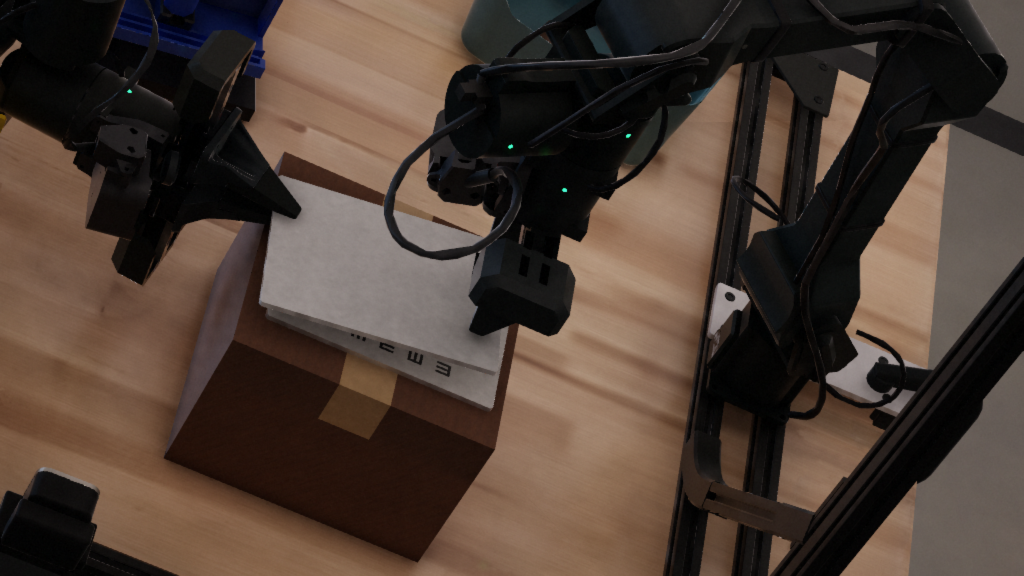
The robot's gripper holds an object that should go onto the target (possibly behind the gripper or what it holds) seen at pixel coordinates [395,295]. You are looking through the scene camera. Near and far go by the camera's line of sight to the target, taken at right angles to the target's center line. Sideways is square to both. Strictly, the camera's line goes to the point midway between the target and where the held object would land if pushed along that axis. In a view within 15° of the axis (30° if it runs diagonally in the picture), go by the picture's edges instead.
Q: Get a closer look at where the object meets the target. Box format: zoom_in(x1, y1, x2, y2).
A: zoom_in(150, 40, 670, 560)
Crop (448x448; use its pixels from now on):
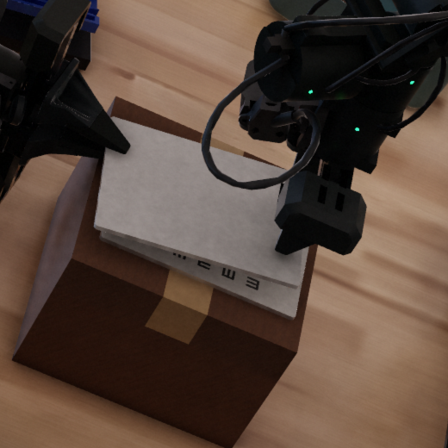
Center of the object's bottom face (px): [202, 203]
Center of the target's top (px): [211, 220]
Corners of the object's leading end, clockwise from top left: [109, 119], [306, 179], [298, 290], [93, 228]
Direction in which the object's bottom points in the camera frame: [-0.34, 0.69, 0.63]
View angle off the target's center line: 48 degrees
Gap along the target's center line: 21 mm
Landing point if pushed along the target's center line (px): [191, 220]
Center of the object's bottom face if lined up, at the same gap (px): [222, 203]
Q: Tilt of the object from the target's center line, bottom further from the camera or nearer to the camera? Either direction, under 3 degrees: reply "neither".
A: neither
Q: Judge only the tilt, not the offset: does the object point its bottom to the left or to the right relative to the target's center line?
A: Right
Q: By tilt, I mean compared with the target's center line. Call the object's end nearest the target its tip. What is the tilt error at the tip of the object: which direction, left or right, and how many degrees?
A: Right, 5°
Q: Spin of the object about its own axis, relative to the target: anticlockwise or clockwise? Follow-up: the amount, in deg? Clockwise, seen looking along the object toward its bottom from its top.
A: Anticlockwise, 4 degrees
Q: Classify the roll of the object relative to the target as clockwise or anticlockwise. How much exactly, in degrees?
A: Anticlockwise, 4 degrees
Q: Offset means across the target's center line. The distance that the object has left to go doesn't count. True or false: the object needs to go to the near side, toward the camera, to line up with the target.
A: False
